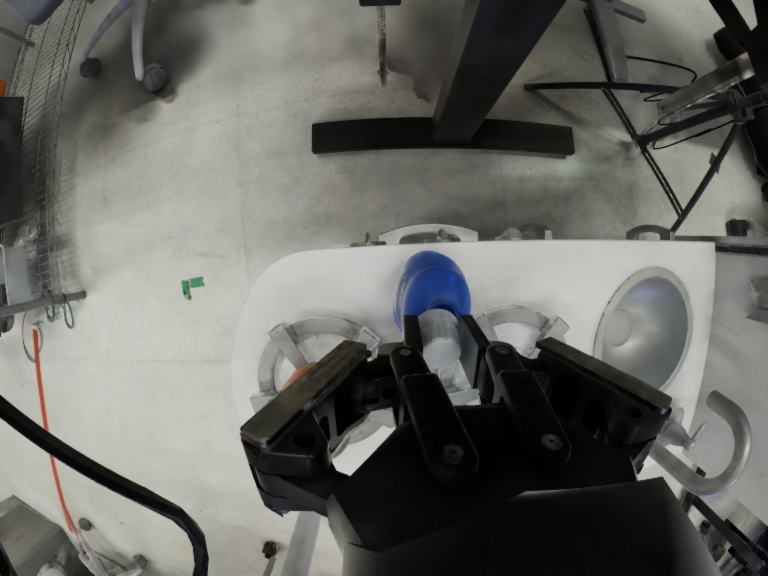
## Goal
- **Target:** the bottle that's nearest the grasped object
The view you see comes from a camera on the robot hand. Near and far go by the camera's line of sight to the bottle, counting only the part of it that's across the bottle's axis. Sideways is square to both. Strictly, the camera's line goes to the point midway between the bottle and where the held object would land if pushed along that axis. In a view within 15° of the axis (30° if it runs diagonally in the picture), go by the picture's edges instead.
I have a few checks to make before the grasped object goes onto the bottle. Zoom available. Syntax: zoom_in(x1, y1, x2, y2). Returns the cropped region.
zoom_in(380, 280, 480, 380)
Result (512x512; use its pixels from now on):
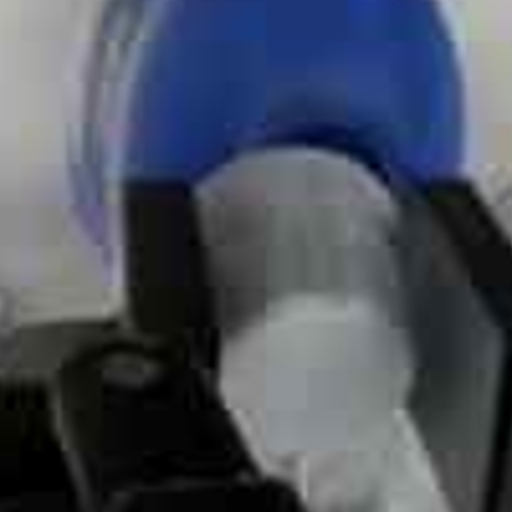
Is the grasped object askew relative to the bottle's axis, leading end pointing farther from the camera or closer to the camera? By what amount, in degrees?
15° closer
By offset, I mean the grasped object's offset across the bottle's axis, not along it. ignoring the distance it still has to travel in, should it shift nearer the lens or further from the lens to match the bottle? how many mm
nearer the lens, 1.2 mm
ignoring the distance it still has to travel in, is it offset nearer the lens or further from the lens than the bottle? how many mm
further from the lens, 1.2 mm
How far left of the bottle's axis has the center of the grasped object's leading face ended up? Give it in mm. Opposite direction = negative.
6.5
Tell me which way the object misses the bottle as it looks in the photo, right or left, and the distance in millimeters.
Left, 6.5 millimeters
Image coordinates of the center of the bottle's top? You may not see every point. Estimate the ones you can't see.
[327, 200]
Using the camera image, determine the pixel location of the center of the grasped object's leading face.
[284, 249]
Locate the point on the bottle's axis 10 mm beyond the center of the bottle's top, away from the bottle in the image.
[342, 222]
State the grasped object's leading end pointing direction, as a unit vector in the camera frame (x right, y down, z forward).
[0.01, -0.41, 0.91]
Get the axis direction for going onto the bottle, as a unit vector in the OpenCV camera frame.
[0.03, -0.13, 0.99]
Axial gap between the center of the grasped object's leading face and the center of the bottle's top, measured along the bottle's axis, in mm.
3.6 mm
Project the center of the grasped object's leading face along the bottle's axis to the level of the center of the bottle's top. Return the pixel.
[280, 241]
